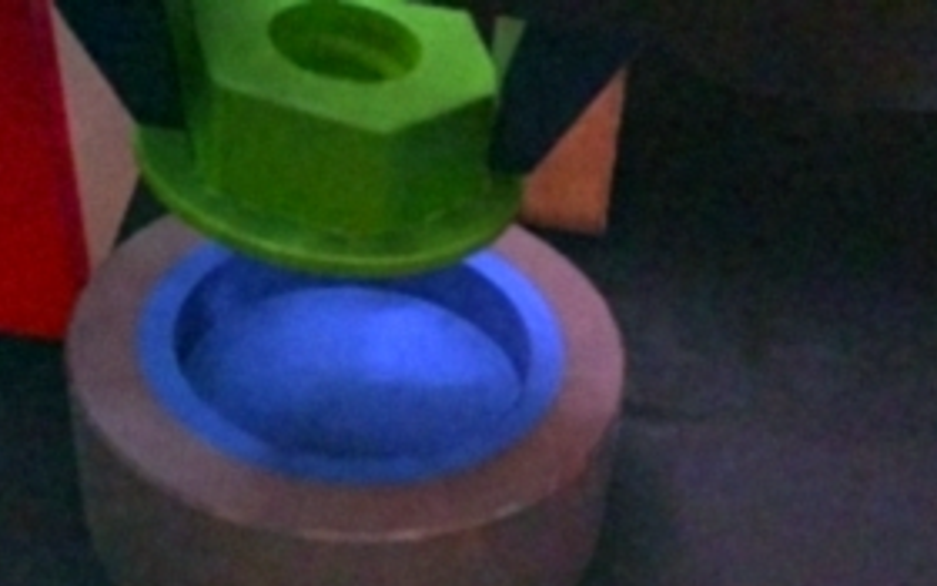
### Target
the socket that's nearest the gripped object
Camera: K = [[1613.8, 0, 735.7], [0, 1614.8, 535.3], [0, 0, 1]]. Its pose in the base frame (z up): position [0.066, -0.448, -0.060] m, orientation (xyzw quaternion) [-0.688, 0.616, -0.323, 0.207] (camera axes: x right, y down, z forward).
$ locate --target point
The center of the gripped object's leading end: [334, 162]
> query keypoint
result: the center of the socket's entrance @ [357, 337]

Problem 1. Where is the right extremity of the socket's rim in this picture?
[531, 346]

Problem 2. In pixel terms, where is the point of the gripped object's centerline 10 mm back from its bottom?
[343, 65]

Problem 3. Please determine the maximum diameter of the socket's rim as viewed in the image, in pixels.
358 px

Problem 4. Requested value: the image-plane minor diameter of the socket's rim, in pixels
226 px

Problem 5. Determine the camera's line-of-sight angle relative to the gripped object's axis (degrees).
56°

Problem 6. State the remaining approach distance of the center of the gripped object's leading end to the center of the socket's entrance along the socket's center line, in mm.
24 mm

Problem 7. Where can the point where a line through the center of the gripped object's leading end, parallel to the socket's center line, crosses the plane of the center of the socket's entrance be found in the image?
[331, 361]

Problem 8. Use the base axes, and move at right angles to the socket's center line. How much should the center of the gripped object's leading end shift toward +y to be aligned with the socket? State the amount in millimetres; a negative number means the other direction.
-2

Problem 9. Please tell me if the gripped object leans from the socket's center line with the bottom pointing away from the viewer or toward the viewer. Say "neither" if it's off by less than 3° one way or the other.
neither

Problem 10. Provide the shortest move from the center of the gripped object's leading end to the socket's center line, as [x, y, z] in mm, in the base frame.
[4.3, -1.8, 0.0]

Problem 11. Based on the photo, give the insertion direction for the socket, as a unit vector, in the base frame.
[0.00, 0.00, -1.00]

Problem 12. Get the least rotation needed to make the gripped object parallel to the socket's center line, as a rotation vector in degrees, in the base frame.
[-4, -1, 0]

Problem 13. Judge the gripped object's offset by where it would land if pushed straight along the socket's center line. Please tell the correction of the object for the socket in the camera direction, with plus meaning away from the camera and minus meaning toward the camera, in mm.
+4 mm

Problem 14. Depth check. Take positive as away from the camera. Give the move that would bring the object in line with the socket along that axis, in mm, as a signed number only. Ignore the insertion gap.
+4

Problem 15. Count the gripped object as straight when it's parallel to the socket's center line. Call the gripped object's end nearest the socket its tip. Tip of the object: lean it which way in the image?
Right

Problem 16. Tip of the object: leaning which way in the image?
Left
